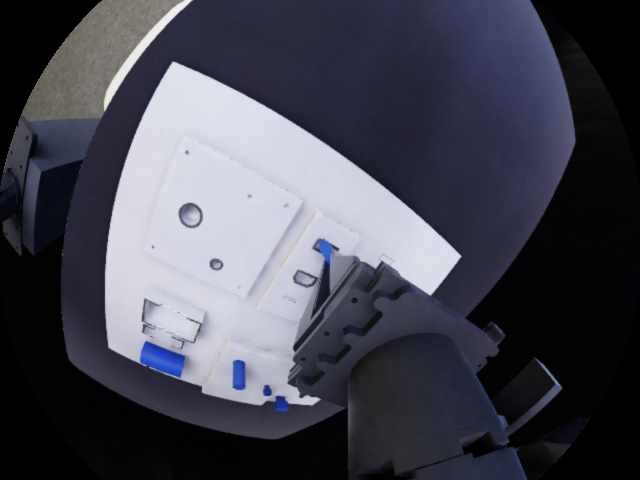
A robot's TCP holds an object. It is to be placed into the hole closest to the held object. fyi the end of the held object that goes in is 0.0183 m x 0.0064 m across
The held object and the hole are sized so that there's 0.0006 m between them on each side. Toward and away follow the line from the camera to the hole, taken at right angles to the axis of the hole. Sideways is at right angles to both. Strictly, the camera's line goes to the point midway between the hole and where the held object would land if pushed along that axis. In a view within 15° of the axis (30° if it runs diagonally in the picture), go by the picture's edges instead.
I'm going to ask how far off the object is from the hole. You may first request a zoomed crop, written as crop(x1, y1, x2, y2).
crop(280, 190, 380, 290)
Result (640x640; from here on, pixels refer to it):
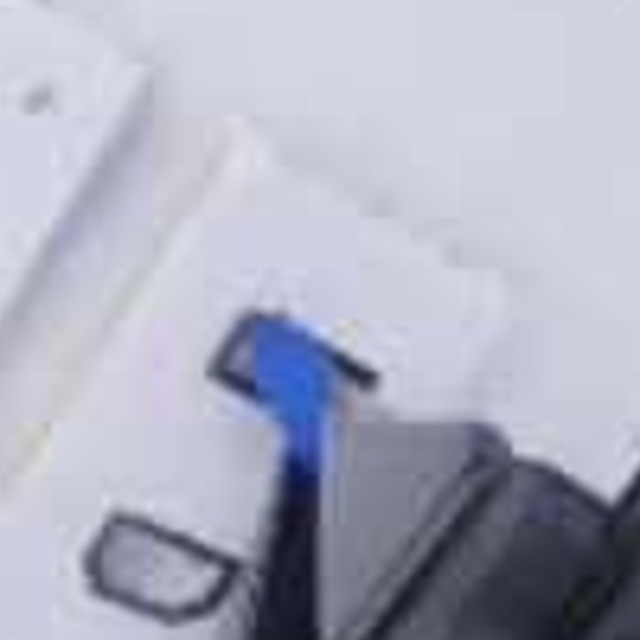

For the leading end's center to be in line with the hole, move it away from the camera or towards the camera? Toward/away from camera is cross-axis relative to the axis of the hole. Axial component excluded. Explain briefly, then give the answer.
Leading end at x=295, y=371, hole at x=293, y=375
Gap along the axis ≈ 4.7 mm
Pushed straight in, it lands at x=287, y=355
Its miss has a component of 19.9 px towards the camera
Scale that way ≈ 6.16 px/mm
Offset = 19.9 / 6.16 = 3.2 mm
Final answer: Away

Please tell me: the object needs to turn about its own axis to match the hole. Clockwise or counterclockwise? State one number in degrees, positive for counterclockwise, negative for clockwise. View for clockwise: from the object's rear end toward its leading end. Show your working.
Across its leading end, its midline runs from x=275, y=383 to x=315, y=358
Matched to the hole, that would run from x=282, y=389 to x=308, y=352
So it's rolled about 26° clockwise
Final answer: 26

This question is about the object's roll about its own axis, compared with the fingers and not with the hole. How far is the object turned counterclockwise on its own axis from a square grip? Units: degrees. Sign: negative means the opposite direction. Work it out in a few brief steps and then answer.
Across its leading end, its midline runs from x=275, y=383 to x=315, y=358
Square in the fingers, that would run from x=283, y=390 to x=308, y=352
So it's rolled about 28° clockwise
Final answer: -28

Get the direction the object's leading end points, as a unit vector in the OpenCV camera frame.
[-0.21, -0.41, 0.89]

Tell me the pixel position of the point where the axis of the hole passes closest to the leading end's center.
x=302, y=390
